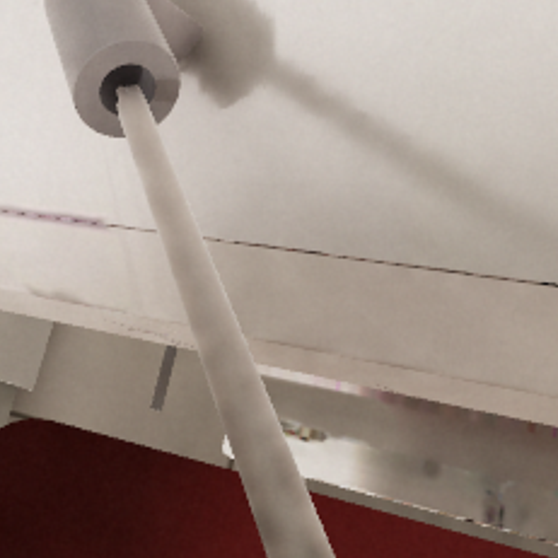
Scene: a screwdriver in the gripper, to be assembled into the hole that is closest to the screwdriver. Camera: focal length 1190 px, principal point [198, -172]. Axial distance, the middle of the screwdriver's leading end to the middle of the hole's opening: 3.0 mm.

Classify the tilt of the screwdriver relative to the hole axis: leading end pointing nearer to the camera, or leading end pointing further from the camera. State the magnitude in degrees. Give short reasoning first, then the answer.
If it were straight, the screwdriver would be seen about 31° from end-on
It's seen about 21° from end-on
Its rear end leans 31 - 21 = 10° nearer to the camera, so its leading end points further from the camera
Answer: 10° further
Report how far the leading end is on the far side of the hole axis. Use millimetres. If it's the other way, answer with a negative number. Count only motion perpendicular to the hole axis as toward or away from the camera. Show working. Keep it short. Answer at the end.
Leading end at [124, 88], hole at [127, 89]
Gap along the axis ≈ 3.0 mm
Pushed straight in, it lands at [121, 79]
Its miss has a component of 12.3 px nearer to the camera
Scale that way ≈ 5.22 px/mm
Offset = 12.3 / 5.22 = 2.4 mm
Answer: -2.4
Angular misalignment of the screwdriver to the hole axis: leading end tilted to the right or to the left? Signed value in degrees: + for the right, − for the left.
0
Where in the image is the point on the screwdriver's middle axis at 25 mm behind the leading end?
[147, 148]
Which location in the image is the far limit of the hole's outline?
[137, 113]
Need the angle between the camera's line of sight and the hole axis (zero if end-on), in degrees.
32
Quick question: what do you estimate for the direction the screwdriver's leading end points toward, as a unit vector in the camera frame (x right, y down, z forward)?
[-0.19, -0.13, 0.97]
